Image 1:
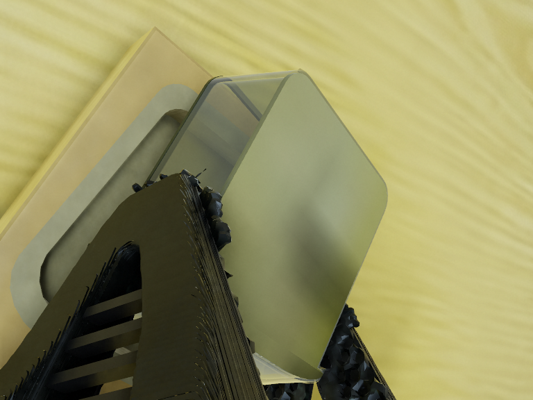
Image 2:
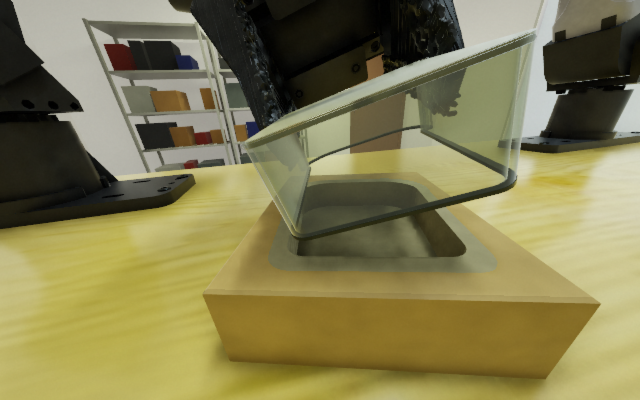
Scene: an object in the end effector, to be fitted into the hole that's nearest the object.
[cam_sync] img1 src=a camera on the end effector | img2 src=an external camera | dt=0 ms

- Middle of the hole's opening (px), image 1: [184, 249]
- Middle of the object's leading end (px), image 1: [220, 233]
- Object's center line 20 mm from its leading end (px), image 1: [283, 247]
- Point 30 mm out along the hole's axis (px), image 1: [233, 268]
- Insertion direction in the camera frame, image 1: [-0.48, -0.05, 0.88]
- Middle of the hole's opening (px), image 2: [361, 206]
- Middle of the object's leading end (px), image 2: [369, 166]
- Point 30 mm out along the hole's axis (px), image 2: [363, 126]
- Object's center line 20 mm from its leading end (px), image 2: [354, 104]
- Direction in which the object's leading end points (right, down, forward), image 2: [0.34, 0.82, 0.46]
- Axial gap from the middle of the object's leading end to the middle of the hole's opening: 17.6 mm
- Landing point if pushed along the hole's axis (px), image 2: [367, 213]
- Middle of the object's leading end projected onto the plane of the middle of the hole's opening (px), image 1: [193, 226]
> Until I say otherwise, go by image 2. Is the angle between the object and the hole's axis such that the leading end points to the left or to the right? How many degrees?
Right, 15 degrees
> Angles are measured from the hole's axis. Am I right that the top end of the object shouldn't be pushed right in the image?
No
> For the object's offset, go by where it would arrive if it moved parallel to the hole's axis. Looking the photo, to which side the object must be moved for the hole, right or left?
Left
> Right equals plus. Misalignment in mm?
2.4 mm
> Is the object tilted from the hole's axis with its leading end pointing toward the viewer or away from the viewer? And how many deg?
Away, 9 degrees
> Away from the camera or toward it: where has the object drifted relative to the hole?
Toward it
